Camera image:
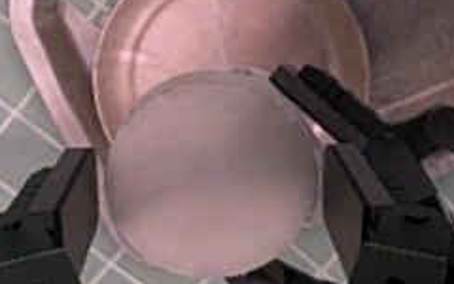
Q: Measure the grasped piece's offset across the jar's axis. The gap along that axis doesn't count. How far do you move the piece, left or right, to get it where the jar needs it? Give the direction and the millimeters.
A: 7 mm right
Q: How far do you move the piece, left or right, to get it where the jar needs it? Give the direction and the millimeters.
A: 7 mm right
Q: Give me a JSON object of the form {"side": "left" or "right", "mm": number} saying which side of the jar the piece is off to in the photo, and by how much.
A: {"side": "left", "mm": 7}
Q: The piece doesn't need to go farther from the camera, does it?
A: Yes, it does.
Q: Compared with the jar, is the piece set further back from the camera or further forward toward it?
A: Further forward
